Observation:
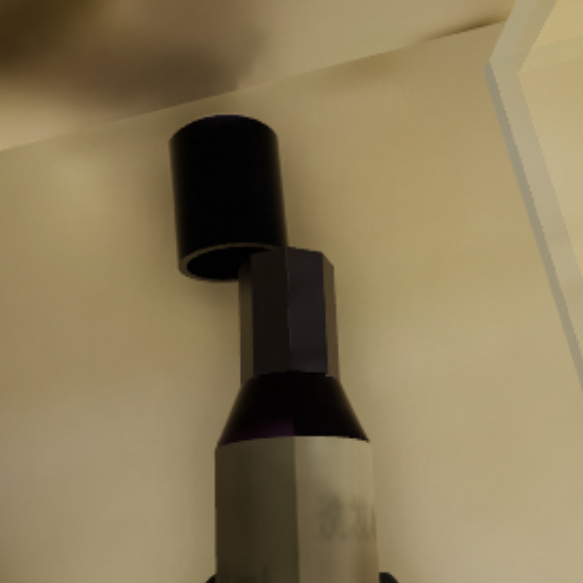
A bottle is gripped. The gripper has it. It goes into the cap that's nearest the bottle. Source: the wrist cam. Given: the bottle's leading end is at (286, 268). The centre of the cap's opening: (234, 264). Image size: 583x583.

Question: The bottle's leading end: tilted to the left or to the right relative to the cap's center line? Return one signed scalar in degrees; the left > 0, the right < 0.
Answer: -4
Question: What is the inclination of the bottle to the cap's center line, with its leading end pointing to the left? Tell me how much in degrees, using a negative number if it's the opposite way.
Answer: -4
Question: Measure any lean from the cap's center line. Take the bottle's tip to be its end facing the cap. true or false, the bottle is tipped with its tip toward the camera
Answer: false
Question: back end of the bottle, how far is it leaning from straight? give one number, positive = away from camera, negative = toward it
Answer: -6°
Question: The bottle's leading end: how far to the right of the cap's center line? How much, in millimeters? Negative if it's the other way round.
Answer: +9
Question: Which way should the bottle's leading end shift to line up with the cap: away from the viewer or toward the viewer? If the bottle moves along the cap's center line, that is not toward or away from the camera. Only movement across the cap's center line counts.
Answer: Away
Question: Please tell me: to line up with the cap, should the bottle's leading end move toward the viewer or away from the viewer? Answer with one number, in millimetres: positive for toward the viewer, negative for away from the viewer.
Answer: -7
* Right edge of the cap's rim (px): (283, 259)
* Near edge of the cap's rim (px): (231, 246)
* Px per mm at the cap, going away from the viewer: 1.8
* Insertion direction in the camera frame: [-0.10, -0.99, 0.12]
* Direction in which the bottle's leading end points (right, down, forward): [-0.03, -0.98, 0.22]
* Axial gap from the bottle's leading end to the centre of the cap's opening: 4 mm
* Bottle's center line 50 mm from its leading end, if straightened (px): (316, 560)
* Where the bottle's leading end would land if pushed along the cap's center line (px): (283, 245)
